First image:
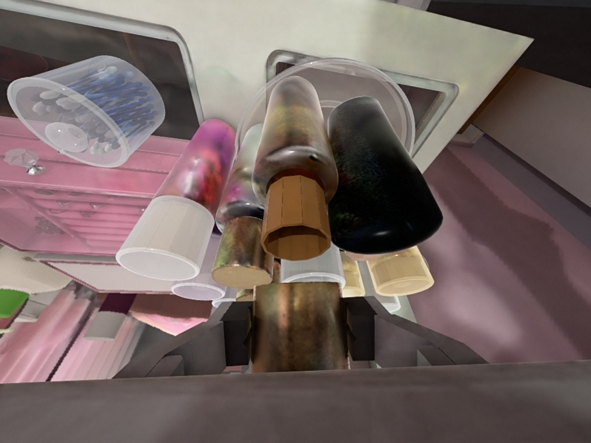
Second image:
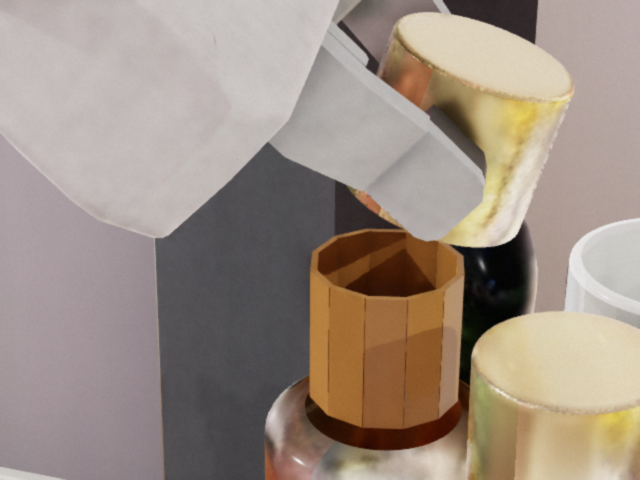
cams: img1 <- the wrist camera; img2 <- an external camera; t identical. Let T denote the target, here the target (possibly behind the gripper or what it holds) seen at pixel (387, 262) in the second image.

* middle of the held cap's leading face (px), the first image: (297, 284)
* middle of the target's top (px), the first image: (296, 245)
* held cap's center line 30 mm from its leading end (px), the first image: (300, 362)
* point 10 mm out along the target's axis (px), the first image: (297, 264)
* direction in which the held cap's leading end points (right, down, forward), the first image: [-0.03, -0.93, 0.38]
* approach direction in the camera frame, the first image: [-0.02, -0.78, 0.63]
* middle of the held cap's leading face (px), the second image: (430, 197)
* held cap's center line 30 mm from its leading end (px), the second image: (478, 72)
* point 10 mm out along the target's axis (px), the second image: (388, 220)
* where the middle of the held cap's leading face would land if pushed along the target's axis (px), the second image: (427, 265)
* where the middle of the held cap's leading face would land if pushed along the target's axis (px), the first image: (296, 254)

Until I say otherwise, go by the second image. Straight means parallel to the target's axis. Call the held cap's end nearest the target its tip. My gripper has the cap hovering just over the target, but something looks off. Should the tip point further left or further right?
Further right.

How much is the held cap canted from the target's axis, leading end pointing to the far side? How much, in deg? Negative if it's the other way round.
1

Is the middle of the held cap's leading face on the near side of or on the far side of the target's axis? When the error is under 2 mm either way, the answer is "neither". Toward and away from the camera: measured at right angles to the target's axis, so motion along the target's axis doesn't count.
neither

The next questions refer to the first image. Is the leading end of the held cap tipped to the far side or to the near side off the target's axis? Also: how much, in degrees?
near side, 17°

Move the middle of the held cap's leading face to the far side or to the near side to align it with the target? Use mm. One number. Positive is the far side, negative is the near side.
-8.9

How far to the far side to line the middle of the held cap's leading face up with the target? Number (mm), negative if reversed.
-8.9

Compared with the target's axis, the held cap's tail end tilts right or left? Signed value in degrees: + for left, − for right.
0
